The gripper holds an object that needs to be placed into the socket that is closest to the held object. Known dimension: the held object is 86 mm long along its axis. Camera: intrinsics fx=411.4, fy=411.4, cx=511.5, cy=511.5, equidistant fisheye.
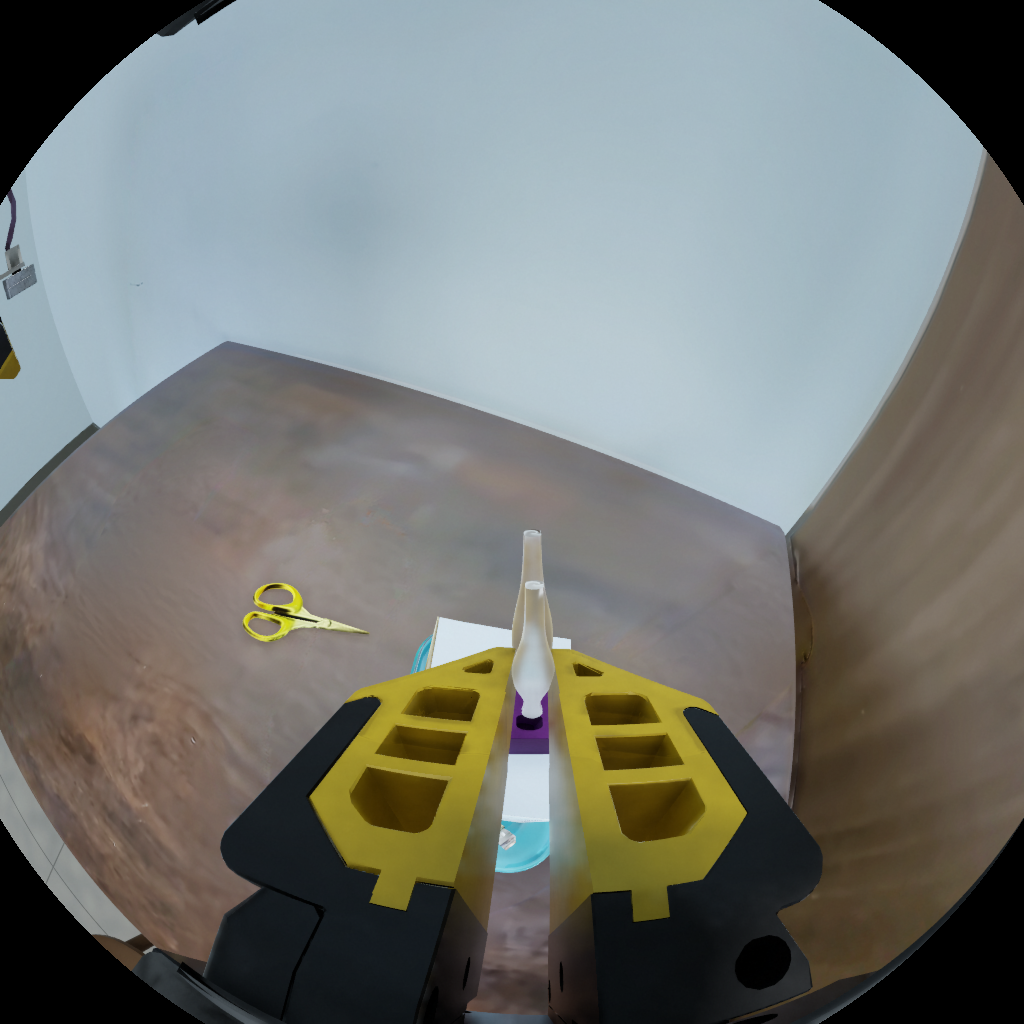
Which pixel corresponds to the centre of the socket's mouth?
(529, 722)

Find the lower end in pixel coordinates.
(532, 714)

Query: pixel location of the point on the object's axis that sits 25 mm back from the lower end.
(532, 692)

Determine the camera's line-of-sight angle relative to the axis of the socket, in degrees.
17°

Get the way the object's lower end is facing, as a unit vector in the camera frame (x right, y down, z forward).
[0.04, 0.67, 0.74]

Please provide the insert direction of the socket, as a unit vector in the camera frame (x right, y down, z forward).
[-0.15, 0.67, 0.73]

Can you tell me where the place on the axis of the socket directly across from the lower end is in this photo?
(539, 709)

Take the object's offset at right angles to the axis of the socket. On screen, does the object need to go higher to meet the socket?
Yes

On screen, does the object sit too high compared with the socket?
No

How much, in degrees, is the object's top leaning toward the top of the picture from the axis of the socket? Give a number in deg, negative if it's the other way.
-1

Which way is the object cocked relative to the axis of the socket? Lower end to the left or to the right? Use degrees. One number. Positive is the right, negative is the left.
11

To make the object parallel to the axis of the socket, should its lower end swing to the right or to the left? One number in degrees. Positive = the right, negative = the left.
-11

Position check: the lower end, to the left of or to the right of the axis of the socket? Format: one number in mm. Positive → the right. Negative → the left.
-2.4
